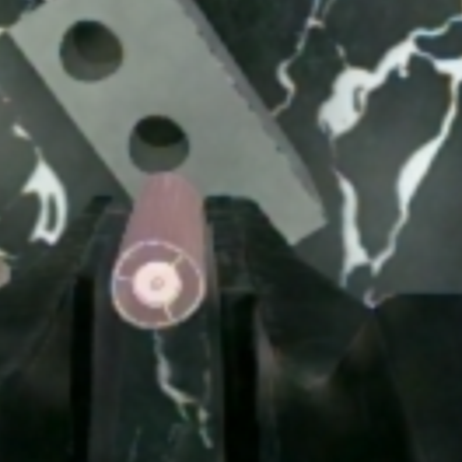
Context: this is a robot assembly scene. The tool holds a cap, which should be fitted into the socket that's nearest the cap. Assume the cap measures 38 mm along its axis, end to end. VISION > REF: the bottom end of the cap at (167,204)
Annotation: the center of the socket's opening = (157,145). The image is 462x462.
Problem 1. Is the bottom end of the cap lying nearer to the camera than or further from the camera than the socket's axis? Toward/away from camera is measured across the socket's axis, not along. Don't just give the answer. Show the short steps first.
Leading end at (167,204), socket at (157,145)
Gap along the axis ≈ 46.4 mm
Pushed straight in, it lands at (174,136)
Its miss has a component of 11.0 px nearer to the camera
Scale that way ≈ 4.19 px/mm
Offset = 11.0 / 4.19 = 2.6 mm
So: Nearer
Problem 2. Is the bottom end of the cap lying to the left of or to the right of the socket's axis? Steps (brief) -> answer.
Leading end at (167,204), socket at (157,145)
Gap along the axis ≈ 46.4 mm
Pushed straight in, it lands at (174,136)
Its miss has a component of 15.6 px to the right
Scale that way ≈ 4.36 px/mm
Offset = 15.6 / 4.36 = 3.6 mm
So: Right
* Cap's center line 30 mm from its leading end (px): (159,263)
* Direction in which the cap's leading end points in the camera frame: [-0.05, -0.17, 0.98]
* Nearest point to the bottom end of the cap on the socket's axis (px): (145,216)
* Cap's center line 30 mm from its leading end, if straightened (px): (159,275)
